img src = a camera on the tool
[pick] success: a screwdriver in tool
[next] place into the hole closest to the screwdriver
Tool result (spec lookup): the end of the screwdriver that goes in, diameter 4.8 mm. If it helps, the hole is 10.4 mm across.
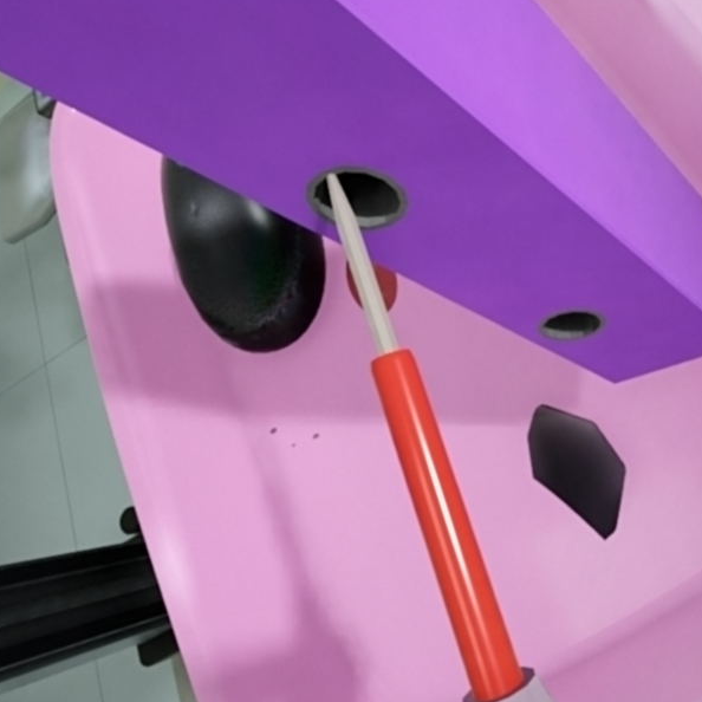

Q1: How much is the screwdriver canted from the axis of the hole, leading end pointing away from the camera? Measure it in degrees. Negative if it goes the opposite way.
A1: -9

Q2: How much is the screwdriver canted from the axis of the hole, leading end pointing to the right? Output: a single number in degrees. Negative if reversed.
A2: -21

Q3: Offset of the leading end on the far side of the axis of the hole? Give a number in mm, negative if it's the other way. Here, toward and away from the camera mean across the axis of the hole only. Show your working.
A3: Leading end at (331, 176), hole at (357, 200)
Gap along the axis ≈ 1.1 mm
Pushed straight in, it lands at (331, 168)
Its miss has a component of 28.2 px nearer to the camera
Scale that way ≈ 5.56 px/mm
Offset = 28.2 / 5.56 = 5.1 mm
=> -5.1

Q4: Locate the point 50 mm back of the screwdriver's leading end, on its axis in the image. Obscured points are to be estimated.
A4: (483, 640)

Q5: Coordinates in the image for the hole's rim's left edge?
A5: (313, 195)

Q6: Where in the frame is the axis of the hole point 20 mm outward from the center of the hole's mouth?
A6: (346, 349)

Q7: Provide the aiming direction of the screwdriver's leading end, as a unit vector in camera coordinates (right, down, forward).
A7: [-0.34, -0.91, 0.25]

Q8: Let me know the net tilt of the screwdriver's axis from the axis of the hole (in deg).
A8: 22 deg
